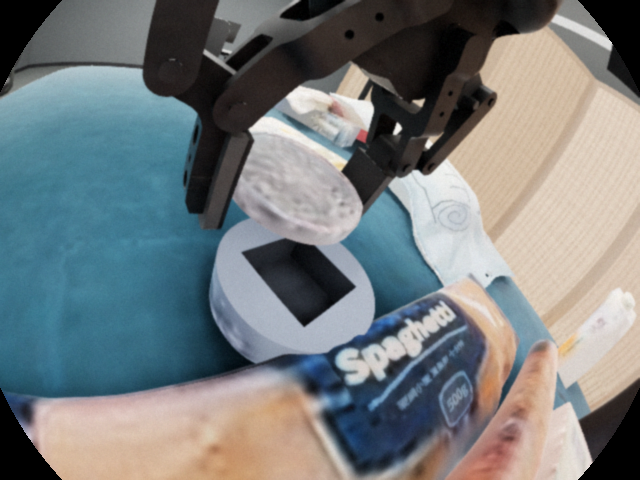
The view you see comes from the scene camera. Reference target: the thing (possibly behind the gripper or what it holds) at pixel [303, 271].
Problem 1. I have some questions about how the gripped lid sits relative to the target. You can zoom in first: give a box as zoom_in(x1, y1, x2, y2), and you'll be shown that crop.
zoom_in(180, 120, 500, 440)
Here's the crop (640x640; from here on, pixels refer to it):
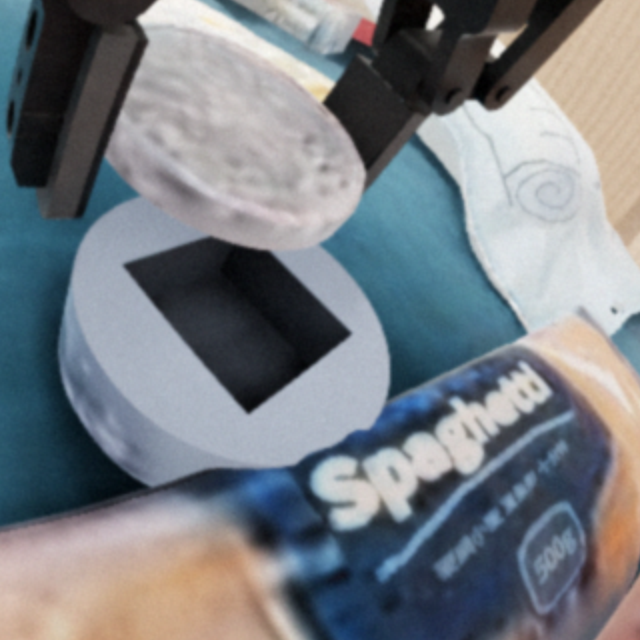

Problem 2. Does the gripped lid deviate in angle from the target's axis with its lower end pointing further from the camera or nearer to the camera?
further

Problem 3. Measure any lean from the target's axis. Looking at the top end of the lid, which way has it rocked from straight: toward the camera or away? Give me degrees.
Toward the camera, 4.9°

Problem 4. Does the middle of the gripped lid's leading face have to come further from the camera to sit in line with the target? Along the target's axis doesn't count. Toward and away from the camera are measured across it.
no

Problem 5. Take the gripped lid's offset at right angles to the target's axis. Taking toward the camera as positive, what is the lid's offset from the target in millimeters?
-29 mm

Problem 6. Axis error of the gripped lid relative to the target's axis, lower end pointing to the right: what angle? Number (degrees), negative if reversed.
-6.1
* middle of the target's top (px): (246, 303)
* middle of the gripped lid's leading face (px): (226, 131)
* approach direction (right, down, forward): [-0.44, 0.71, 0.55]
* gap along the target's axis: 13 mm
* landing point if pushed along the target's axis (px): (203, 180)
